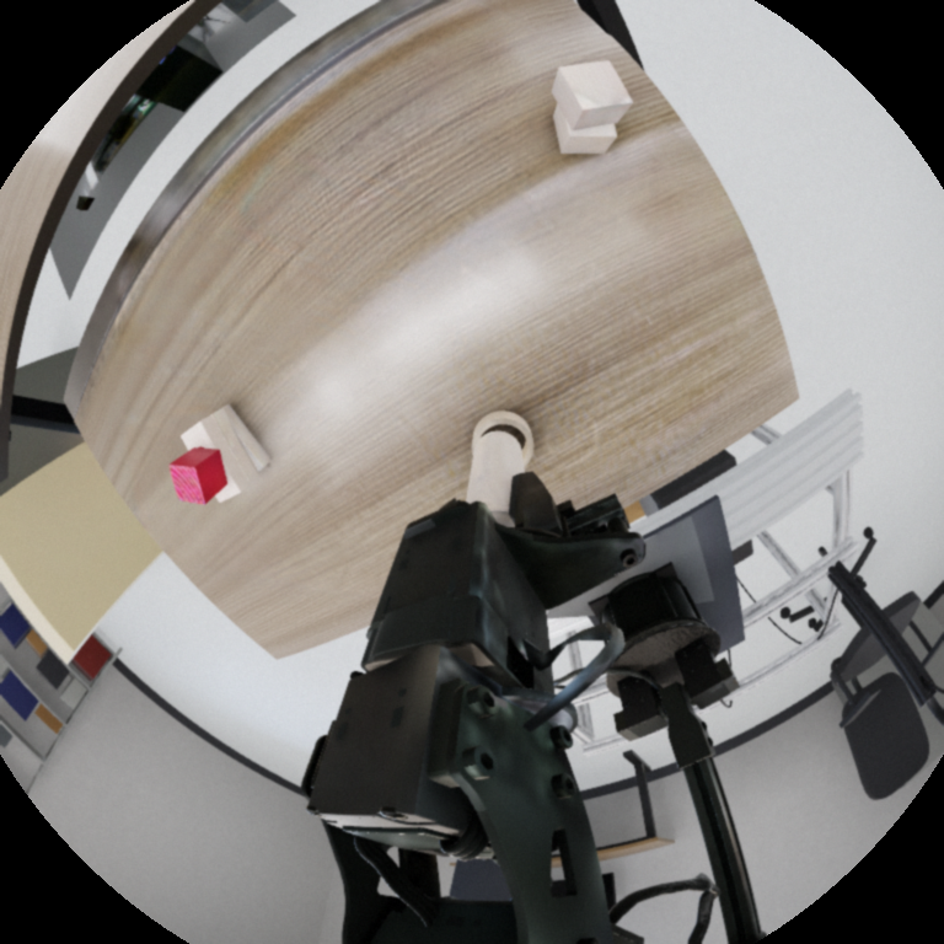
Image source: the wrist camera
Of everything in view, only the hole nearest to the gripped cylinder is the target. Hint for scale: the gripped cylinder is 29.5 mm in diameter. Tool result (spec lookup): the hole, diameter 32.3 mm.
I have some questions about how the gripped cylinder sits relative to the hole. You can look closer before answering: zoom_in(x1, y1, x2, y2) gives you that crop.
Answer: zoom_in(410, 380, 600, 570)
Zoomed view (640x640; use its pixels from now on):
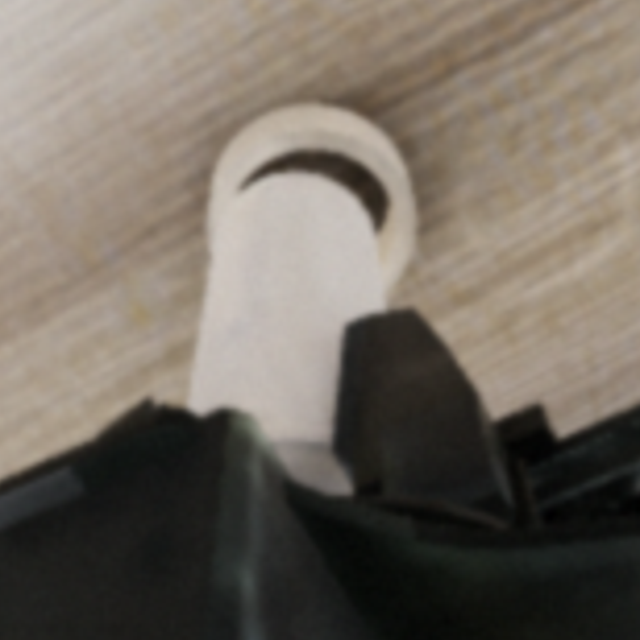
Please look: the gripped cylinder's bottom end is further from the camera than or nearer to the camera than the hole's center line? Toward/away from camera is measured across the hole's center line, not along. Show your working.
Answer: Leading end at (295, 247), hole at (312, 228)
Gap along the axis ≈ 14.6 mm
Pushed straight in, it lands at (294, 217)
Its miss has a component of 11.9 px nearer to the camera
Scale that way ≈ 4.75 px/mm
Offset = 11.9 / 4.75 = 2.5 mm
=> nearer
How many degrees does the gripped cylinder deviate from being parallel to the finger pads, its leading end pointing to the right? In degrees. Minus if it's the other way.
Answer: 0
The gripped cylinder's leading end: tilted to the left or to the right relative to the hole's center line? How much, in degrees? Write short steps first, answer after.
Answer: Leading end at (295, 247)
50 mm back along its center line: (293, 376)
If it were straight, that would be at (298, 380)
The difference has a component of 4.6 px to the left
At about 6.77 px/mm, that's 4.6 / 6.77 = 0.7 mm
Its back end leans asin(0.7 / 50) = 1° that way, so its leading end points to the right
=> right, 1°
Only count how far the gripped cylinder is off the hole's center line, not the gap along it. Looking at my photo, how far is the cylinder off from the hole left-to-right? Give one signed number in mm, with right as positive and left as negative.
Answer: -3.3 mm
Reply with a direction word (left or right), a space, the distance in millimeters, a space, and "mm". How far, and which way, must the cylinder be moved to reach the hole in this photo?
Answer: right 3.3 mm
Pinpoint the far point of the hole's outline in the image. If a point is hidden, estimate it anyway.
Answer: (315, 303)
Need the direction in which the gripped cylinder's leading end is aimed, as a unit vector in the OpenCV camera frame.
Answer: [0.07, -0.43, 0.90]
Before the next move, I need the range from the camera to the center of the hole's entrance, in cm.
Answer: 24.9 cm
